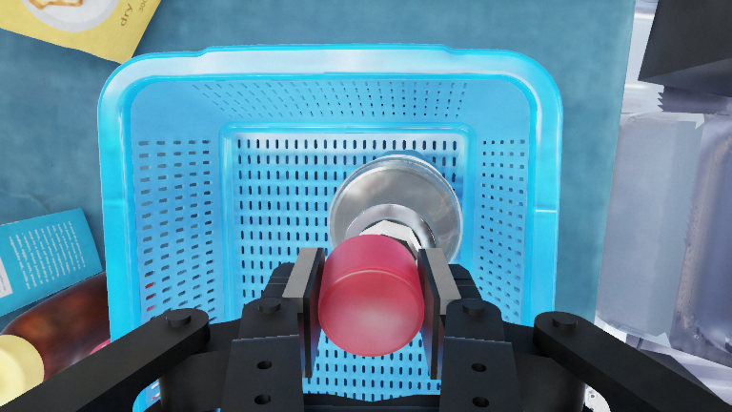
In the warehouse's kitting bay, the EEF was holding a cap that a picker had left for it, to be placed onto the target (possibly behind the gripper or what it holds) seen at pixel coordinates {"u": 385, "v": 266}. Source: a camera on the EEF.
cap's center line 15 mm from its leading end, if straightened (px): (365,291)
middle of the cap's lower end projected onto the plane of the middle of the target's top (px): (371,273)
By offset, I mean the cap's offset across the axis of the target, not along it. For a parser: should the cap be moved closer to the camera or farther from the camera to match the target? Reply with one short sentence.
It should be moved closer to the camera.
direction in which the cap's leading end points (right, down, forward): [-0.01, -0.37, 0.93]
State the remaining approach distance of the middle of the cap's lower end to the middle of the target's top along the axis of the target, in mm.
Can't tell exactly from nearly end-on: roughly 0 to 17 mm. A look from the side would settle it.
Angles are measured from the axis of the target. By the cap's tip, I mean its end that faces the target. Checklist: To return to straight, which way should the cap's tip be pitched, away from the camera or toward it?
The tip should be pitched 12° away from the camera.
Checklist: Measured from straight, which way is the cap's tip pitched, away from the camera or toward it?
The tip is pitched 12° toward the camera.
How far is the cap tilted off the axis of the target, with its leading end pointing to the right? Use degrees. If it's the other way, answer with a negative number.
-9
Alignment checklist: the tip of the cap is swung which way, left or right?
left
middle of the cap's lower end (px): (370,277)
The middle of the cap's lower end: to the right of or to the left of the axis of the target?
left
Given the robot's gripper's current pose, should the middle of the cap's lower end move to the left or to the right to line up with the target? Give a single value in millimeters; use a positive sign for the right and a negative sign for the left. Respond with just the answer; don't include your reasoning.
4
